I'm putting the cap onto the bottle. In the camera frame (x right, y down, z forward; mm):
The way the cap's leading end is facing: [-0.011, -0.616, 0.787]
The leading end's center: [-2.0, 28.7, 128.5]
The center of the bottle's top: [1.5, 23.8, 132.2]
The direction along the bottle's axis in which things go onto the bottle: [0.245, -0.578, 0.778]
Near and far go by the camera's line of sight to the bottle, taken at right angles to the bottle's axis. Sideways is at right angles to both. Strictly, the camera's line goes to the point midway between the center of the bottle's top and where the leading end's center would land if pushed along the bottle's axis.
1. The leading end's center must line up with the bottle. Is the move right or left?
right
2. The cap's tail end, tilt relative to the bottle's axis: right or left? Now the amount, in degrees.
right, 15°
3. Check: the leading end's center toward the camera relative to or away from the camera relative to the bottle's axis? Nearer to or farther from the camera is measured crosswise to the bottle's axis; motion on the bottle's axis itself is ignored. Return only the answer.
away
